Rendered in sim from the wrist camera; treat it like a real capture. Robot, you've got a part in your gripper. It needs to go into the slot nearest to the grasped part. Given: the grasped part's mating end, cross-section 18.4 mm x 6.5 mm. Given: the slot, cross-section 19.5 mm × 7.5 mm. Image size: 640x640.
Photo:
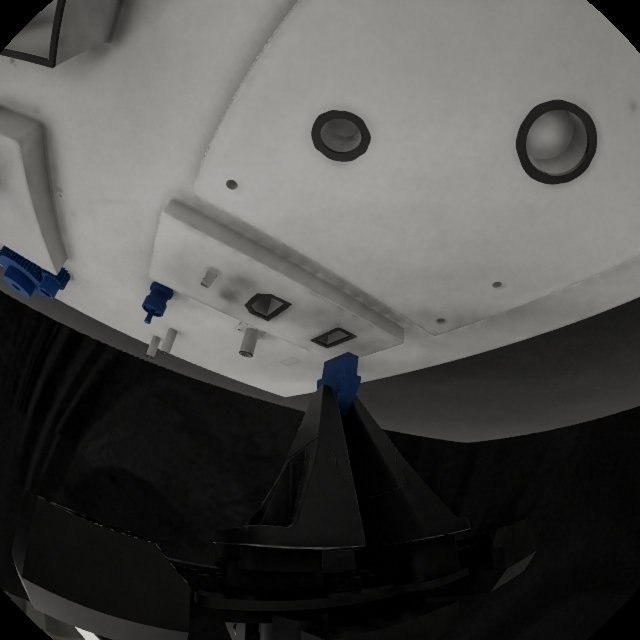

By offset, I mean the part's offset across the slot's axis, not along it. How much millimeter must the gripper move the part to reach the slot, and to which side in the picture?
5.5 mm to the left
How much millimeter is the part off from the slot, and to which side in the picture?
5.5 mm to the right
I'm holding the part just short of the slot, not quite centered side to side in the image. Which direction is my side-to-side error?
Rightward.
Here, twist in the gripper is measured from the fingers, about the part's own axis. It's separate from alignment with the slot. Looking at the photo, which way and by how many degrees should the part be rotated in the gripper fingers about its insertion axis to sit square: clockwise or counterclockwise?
counterclockwise, 7°
